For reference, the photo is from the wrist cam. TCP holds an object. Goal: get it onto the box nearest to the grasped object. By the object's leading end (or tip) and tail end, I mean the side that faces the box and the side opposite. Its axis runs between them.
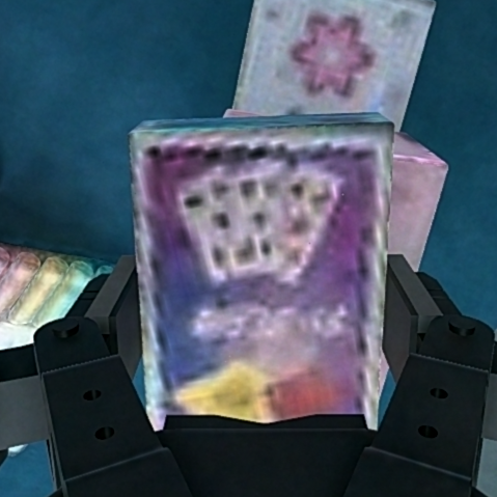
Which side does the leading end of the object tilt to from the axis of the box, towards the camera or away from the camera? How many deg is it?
1 degree away
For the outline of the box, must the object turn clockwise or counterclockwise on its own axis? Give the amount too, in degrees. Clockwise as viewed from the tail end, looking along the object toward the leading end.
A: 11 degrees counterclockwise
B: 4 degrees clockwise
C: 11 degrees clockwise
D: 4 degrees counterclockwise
C
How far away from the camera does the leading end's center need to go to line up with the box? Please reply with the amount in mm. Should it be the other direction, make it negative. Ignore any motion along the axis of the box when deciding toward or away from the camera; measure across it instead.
10
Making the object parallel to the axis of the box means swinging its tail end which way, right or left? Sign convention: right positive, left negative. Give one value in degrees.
-1
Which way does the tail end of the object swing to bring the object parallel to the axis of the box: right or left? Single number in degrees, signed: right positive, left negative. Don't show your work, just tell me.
-1
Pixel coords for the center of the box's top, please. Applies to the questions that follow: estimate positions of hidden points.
(288, 307)
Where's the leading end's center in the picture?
(260, 280)
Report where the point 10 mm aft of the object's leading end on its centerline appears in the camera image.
(261, 296)
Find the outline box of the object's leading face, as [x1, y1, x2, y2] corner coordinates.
[141, 112, 379, 424]
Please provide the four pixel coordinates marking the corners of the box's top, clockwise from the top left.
(203, 116), (451, 166), (361, 467), (148, 429)
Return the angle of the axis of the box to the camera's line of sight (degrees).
28
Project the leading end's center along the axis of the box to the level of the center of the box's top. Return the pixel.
(261, 276)
